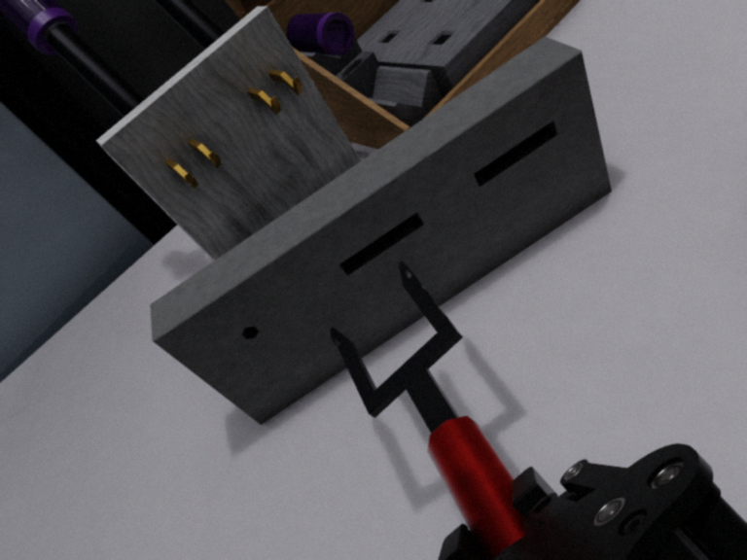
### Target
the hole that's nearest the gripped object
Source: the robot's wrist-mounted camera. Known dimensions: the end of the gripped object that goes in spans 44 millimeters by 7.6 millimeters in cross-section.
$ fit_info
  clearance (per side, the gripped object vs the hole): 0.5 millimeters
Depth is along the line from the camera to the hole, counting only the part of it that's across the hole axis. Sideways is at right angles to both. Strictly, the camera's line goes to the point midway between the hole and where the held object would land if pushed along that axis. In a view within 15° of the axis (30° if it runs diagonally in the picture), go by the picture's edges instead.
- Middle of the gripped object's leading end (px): (367,297)
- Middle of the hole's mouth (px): (381,244)
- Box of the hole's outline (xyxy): [338, 211, 424, 276]
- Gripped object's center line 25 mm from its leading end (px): (387,331)
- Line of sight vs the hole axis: 38°
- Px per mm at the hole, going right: 2.1
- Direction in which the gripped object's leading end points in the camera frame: [-0.33, -0.50, 0.80]
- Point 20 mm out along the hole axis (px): (397,266)
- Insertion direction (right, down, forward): [-0.34, -0.56, 0.76]
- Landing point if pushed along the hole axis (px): (346,261)
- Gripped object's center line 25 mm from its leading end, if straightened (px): (388,334)
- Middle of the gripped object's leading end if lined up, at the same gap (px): (406,279)

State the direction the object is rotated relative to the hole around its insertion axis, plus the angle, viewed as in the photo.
counterclockwise, 12°

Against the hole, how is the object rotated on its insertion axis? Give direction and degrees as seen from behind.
Anticlockwise 12°

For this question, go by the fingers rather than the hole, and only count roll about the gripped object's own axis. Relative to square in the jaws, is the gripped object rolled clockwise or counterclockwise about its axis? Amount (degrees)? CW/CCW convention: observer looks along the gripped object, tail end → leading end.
0°

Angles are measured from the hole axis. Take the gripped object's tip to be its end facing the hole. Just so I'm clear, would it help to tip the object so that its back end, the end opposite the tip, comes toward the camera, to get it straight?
No

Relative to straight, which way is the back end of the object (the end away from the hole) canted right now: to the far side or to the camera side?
Camera side

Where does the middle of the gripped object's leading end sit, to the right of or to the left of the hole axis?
Left

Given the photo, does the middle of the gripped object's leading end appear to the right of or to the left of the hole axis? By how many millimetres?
18.6 mm left
